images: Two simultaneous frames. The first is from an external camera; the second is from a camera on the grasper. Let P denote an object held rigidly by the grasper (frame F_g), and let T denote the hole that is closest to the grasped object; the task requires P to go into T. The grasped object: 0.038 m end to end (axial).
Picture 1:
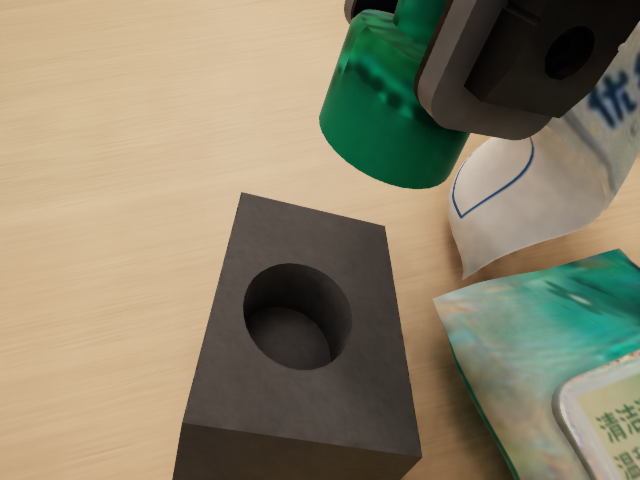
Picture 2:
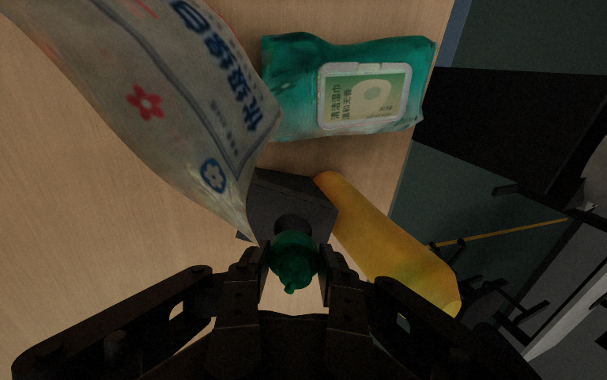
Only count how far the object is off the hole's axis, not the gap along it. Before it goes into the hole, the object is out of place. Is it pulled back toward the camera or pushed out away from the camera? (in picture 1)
Pushed out
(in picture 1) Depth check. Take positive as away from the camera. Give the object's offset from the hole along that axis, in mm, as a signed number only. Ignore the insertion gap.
+2
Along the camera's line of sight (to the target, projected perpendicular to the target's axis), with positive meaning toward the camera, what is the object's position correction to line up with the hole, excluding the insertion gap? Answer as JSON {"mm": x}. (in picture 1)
{"mm": 2}
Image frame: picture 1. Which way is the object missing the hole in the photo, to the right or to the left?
It's missing it to the right.
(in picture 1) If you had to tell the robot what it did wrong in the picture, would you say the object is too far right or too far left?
I'd say it's too far right.
